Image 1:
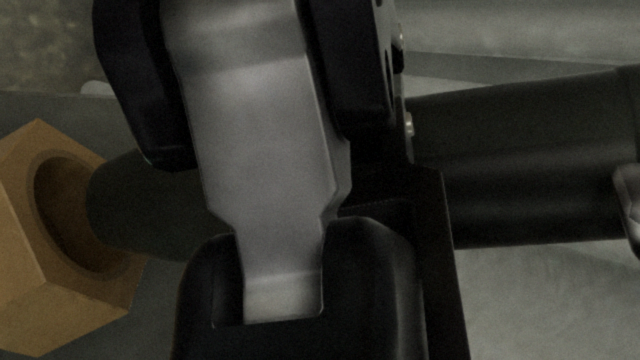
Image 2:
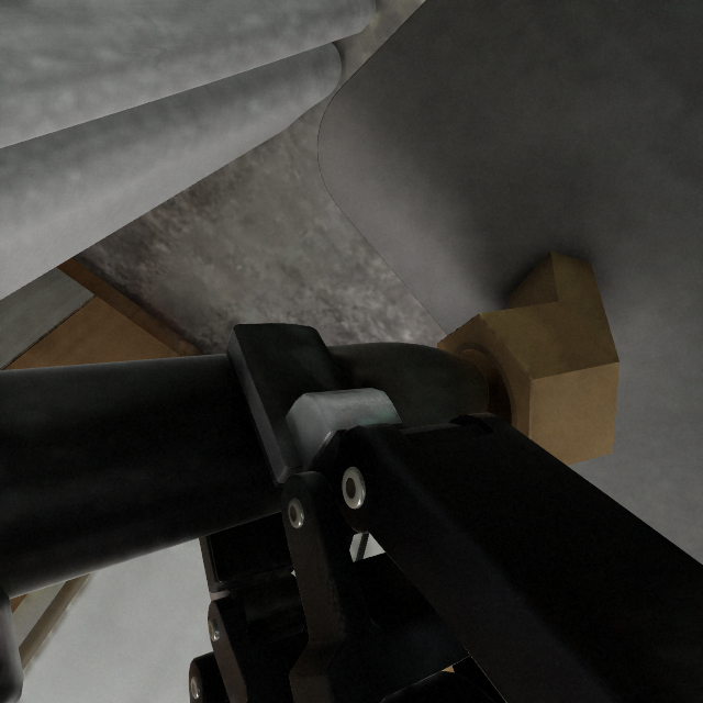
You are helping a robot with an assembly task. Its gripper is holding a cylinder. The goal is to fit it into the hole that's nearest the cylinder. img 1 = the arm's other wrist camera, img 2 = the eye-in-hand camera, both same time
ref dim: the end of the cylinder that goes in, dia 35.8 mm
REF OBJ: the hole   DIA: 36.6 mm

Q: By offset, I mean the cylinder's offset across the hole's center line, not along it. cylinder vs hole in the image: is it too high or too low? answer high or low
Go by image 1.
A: low

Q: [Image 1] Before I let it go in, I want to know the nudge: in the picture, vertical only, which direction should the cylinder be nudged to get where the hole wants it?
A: Up

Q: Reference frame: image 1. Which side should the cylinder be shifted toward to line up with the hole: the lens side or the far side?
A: the lens side

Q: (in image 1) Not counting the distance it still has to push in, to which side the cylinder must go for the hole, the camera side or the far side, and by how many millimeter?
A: To the camera side, 4 mm.

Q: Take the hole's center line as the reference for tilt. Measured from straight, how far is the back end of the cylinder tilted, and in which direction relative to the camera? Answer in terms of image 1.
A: 6°, toward the camera

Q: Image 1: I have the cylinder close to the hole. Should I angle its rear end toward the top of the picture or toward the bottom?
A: Top

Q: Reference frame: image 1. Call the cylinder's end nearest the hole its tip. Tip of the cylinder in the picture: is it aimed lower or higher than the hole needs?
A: higher
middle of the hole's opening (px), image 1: (83, 213)
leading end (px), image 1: (108, 205)
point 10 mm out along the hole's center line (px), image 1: (111, 198)
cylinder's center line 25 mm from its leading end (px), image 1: (186, 197)
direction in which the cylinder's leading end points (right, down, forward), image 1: [-0.96, 0.10, 0.27]
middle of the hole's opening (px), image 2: (477, 401)
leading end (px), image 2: (460, 392)
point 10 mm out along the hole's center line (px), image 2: (452, 407)
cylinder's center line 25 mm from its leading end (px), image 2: (409, 402)
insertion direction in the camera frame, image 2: [0.93, -0.15, 0.33]
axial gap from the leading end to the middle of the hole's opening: 6 mm
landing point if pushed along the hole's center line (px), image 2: (474, 389)
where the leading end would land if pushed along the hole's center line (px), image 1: (93, 214)
